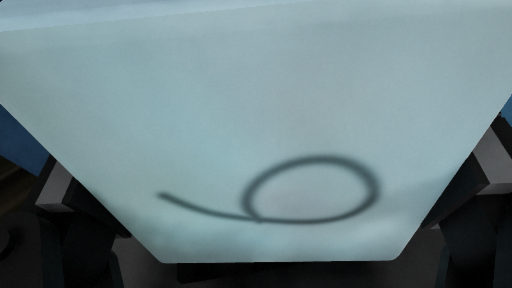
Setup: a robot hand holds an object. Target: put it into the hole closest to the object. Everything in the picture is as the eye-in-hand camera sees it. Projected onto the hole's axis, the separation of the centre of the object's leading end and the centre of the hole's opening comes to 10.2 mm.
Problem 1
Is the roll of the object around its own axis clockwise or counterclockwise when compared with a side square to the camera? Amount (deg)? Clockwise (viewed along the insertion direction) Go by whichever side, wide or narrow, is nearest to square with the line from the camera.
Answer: clockwise, 2°
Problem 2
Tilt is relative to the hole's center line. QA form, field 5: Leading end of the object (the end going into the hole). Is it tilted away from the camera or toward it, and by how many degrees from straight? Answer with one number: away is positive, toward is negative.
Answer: -7°
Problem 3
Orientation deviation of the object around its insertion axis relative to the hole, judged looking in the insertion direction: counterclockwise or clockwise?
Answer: clockwise
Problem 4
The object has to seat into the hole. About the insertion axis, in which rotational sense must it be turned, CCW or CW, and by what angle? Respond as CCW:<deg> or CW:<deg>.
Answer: CCW:7
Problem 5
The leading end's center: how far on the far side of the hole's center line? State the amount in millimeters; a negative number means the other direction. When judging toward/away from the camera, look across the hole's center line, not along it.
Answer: -4.4
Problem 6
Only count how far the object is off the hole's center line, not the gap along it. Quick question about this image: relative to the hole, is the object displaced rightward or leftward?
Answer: It's displaced rightward.
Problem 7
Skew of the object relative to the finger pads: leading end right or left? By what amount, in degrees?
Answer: left, 1°
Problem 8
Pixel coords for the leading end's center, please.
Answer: x=271, y=168
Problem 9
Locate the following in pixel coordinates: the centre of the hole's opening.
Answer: x=262, y=174
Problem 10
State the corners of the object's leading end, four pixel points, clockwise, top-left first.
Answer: x=199, y=114, x=343, y=105, x=396, y=261, x=159, y=265
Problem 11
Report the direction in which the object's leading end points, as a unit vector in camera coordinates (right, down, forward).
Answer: [0.09, 0.69, 0.72]
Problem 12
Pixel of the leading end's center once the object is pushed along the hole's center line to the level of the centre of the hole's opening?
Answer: x=274, y=180
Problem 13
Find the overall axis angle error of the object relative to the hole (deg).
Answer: 10°
